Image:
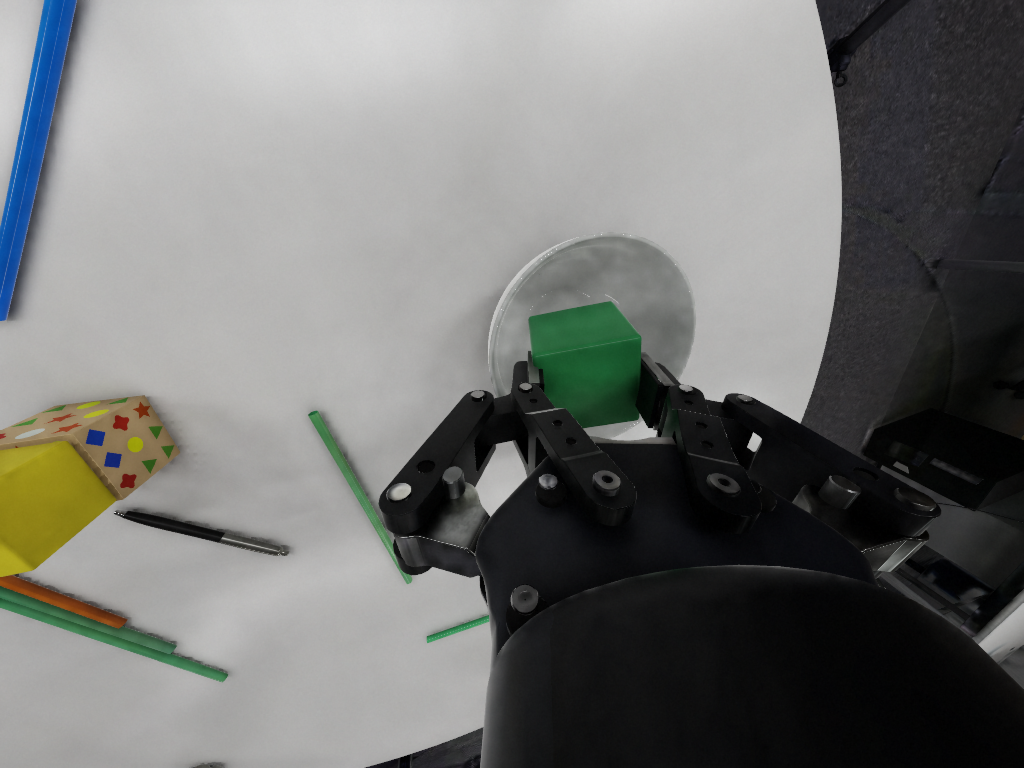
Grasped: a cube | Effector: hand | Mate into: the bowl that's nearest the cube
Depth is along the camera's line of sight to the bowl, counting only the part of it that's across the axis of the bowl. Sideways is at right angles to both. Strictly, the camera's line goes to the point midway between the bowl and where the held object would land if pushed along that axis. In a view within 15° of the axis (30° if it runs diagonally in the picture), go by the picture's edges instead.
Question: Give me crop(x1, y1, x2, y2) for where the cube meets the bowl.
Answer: crop(240, 0, 820, 580)
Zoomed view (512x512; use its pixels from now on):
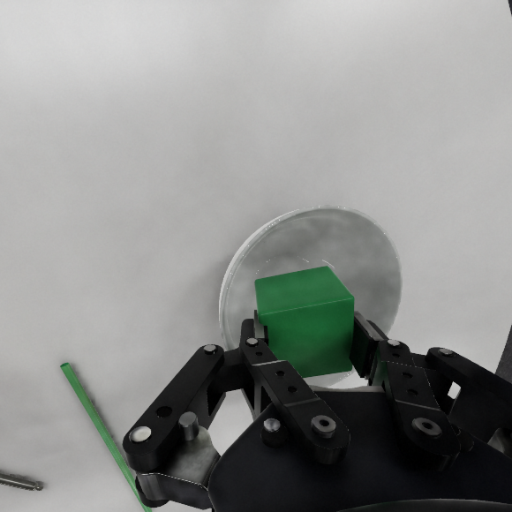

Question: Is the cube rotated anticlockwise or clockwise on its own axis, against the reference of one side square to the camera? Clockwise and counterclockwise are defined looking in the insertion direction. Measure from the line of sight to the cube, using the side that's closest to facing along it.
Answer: clockwise

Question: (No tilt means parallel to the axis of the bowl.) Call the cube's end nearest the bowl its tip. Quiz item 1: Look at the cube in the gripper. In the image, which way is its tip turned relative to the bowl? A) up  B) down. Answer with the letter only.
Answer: A

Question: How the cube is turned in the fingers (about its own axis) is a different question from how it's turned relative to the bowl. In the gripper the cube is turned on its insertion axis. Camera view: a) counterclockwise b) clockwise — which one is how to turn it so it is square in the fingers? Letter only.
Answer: b

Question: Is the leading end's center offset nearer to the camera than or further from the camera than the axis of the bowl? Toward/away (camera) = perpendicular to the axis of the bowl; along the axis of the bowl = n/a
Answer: nearer

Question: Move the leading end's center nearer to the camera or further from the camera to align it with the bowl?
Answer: further

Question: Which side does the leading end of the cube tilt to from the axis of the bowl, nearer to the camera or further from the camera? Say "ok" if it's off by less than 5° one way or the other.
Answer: further

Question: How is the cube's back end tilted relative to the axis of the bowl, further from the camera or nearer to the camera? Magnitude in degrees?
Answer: 7° nearer
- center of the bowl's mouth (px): [315, 313]
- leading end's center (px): [294, 304]
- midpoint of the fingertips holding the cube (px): [301, 324]
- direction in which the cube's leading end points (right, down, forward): [0.00, -0.54, 0.84]
